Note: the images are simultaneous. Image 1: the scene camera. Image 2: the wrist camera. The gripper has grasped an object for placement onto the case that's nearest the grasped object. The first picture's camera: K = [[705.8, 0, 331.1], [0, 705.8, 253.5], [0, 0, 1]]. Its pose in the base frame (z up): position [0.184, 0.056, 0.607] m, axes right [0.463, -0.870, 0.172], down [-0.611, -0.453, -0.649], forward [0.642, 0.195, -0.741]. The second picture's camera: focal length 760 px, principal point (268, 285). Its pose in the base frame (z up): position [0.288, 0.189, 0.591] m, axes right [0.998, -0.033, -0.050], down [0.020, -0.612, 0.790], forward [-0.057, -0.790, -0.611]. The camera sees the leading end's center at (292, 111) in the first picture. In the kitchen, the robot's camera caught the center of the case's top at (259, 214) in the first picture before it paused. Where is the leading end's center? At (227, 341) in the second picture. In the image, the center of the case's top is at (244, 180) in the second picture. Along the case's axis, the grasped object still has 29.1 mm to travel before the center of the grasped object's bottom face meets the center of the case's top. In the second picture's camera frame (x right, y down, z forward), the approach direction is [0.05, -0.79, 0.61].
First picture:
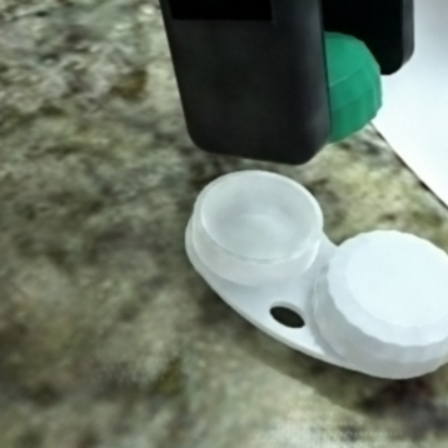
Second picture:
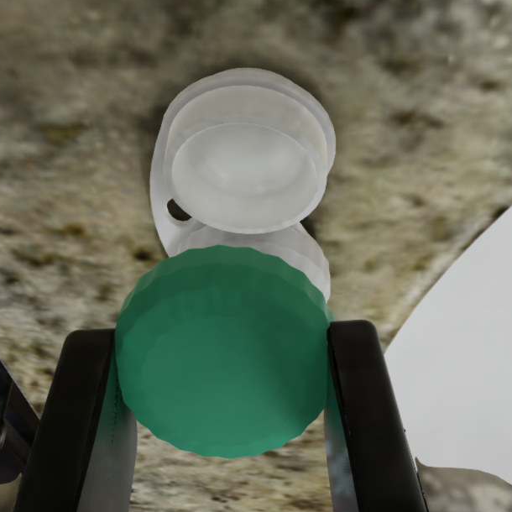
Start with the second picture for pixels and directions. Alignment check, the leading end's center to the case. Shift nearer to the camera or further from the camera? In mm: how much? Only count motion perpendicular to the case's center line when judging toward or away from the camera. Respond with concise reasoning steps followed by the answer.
The second picture: leading end at (227, 341), case at (244, 180)
The first picture: leading end at (292, 111), case at (259, 214)
Let g be the gap along the axis, d the offset away from the second picture's camera, and s the offset to the right in the second picture
s ≈ -0.1 mm
In the second picture it looks 23.3 mm out along the axis: 0.7 g + 0.71 d = 23.3
In the first picture it looks 18.6 mm out along the axis: 0.7 g - 0.4 d + 0.6 s = 18.6
Solving: g = 29.0 mm, d = 4.2 mm
Answer: Nearer, 4.2 mm
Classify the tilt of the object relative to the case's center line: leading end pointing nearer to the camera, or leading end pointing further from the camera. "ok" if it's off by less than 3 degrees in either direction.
Further
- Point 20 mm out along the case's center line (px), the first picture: (269, 140)
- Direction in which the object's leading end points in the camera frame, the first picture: [0.15, 0.79, 0.59]
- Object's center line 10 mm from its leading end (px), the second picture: (222, 383)
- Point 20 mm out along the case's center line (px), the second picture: (235, 275)
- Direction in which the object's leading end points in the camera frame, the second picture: [0.02, -0.50, 0.87]
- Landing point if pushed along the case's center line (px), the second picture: (242, 197)
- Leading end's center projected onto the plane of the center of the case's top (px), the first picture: (274, 224)
